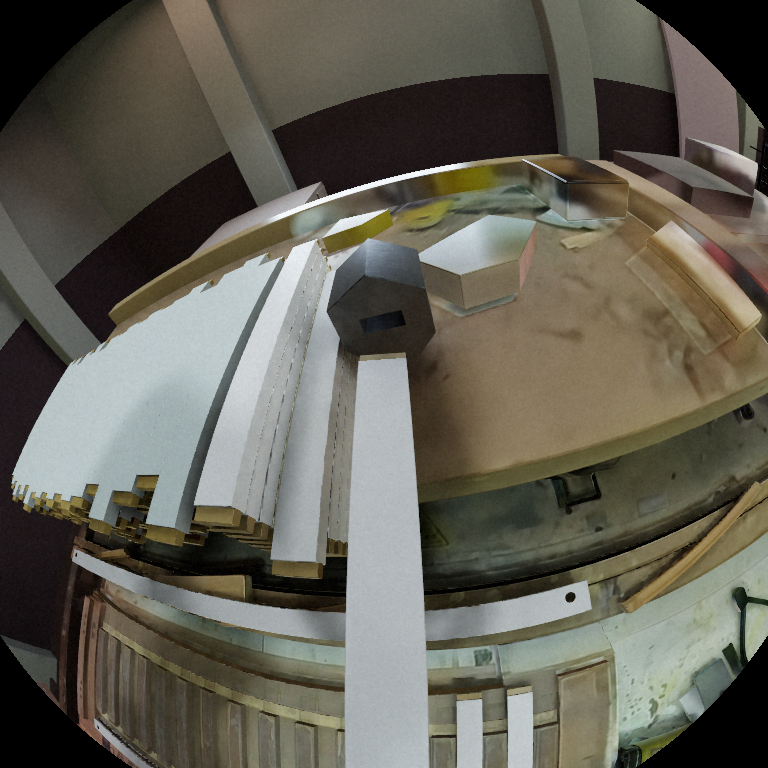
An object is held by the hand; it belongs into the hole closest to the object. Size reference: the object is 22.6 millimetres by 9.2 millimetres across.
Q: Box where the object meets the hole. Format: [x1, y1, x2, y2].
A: [260, 270, 540, 550]
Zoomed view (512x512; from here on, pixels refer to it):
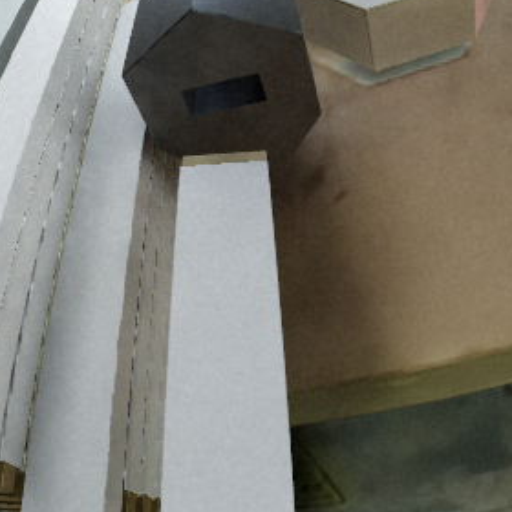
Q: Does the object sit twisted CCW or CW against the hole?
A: It sits twisted 11° CW.
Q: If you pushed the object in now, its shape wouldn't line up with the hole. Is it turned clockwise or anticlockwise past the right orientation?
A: It's turned clockwise past it.
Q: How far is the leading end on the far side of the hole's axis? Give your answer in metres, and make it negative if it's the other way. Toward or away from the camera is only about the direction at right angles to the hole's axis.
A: +0.0002
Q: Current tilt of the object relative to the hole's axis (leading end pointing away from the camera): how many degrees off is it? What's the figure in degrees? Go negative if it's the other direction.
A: +3
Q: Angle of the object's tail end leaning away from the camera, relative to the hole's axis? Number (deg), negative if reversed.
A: -3
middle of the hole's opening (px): [224, 95]
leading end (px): [224, 159]
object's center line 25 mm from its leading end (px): [225, 228]
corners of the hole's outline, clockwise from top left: [180, 91], [258, 72], [267, 100], [192, 117]
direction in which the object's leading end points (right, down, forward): [-0.01, -0.72, 0.70]
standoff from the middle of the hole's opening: 0.0276 m
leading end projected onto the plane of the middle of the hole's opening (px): [224, 96]
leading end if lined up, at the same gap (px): [224, 159]
